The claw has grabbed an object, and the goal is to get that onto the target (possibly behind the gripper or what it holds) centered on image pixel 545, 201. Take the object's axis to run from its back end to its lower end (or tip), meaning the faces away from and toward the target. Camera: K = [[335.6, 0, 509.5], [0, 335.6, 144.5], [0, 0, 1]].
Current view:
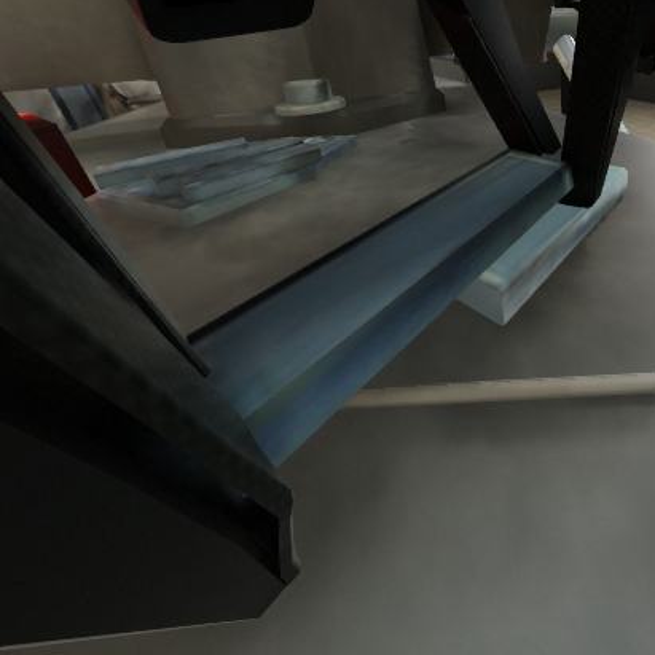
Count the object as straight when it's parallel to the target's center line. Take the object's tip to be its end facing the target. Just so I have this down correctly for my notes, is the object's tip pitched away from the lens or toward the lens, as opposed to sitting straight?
Away

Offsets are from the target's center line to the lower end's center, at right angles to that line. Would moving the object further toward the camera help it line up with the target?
No

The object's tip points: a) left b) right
b

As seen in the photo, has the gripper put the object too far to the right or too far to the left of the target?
It has put it too far to the left.

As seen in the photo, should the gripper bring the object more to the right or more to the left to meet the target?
It should bring it more to the right.

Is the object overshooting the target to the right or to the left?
left
